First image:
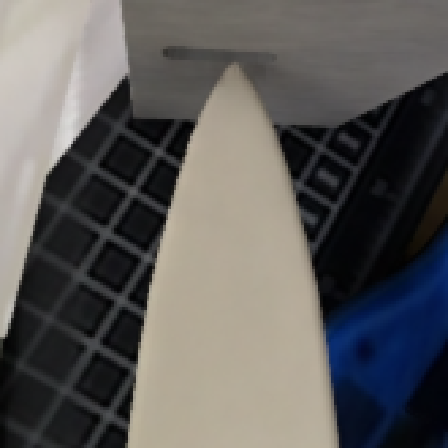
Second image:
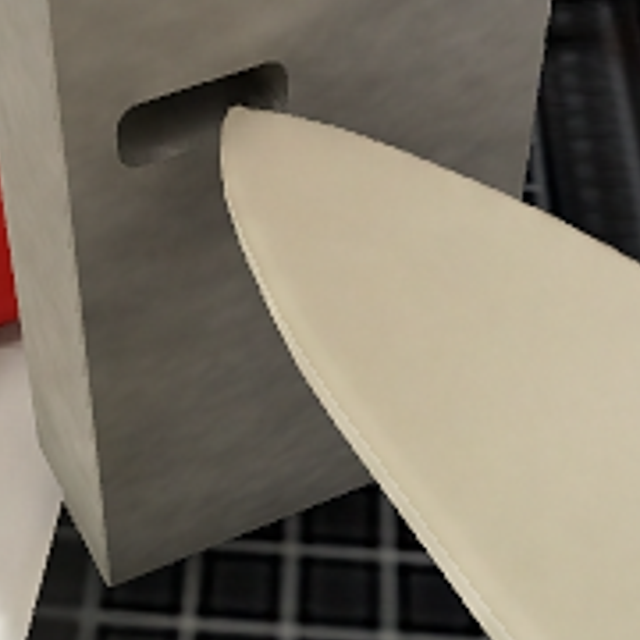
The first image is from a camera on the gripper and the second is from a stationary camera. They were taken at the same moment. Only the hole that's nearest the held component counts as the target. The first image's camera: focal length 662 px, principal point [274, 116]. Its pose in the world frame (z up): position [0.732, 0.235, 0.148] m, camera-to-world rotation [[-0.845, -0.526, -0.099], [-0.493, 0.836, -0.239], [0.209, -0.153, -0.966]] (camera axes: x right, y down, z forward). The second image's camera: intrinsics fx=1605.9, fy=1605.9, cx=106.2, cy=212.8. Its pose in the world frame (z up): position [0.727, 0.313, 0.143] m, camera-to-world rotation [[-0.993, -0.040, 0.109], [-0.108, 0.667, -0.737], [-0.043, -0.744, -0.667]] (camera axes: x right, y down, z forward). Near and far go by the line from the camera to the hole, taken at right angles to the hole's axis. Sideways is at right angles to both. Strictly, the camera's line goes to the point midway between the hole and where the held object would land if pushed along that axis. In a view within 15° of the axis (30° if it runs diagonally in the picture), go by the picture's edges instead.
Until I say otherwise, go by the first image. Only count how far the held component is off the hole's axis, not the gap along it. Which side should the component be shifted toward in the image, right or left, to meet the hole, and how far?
Left, 2 mm
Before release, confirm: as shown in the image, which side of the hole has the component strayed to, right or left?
Right
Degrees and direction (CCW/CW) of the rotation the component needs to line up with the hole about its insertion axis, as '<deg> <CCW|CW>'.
8 CW
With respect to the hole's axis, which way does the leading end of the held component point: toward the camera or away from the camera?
away
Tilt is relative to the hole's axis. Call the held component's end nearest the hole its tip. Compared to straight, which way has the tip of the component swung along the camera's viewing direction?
Away from the camera
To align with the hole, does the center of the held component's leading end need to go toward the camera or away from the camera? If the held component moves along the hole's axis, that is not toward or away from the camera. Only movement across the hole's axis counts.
toward
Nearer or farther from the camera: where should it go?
nearer
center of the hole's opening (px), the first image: [219, 55]
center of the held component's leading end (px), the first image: [235, 64]
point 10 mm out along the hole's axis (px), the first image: [217, 130]
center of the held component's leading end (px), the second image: [232, 124]
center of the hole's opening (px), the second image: [203, 114]
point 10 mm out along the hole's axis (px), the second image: [260, 187]
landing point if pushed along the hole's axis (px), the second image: [228, 118]
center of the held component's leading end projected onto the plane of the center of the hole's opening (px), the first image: [235, 59]
